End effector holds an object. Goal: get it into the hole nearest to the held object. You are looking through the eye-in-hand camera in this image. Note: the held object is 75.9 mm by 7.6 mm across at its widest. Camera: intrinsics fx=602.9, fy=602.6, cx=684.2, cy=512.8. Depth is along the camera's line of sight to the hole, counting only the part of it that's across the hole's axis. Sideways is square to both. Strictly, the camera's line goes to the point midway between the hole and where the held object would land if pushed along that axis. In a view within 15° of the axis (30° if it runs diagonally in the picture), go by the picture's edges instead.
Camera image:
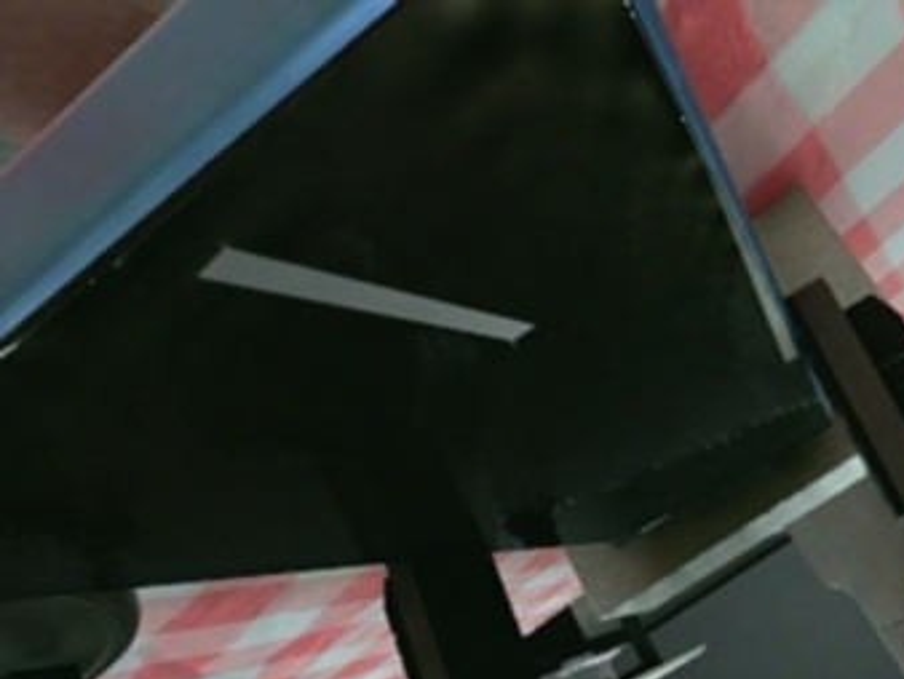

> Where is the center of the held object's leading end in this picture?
(717, 475)
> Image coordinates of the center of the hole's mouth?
(708, 474)
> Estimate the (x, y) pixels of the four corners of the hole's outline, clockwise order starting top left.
(603, 528), (808, 387), (825, 412), (616, 553)
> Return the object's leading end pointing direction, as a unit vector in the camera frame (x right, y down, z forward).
[0.30, 0.00, 0.96]
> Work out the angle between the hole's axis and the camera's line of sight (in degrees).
19
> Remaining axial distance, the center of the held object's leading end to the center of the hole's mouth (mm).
Unclear from this far: about 0 to 17 mm. A closer look would settle it.
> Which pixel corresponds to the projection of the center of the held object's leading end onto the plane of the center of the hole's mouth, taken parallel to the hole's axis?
(718, 476)
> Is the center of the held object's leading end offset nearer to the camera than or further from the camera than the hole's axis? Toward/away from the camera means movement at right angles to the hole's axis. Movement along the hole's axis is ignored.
nearer
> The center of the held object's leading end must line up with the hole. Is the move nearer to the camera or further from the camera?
further
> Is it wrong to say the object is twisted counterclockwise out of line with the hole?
Yes
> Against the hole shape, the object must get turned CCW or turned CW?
CCW
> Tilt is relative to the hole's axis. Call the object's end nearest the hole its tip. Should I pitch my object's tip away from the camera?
No.
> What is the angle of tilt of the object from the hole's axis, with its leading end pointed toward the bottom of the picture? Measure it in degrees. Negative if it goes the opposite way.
-3
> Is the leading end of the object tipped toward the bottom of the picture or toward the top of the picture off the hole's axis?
up
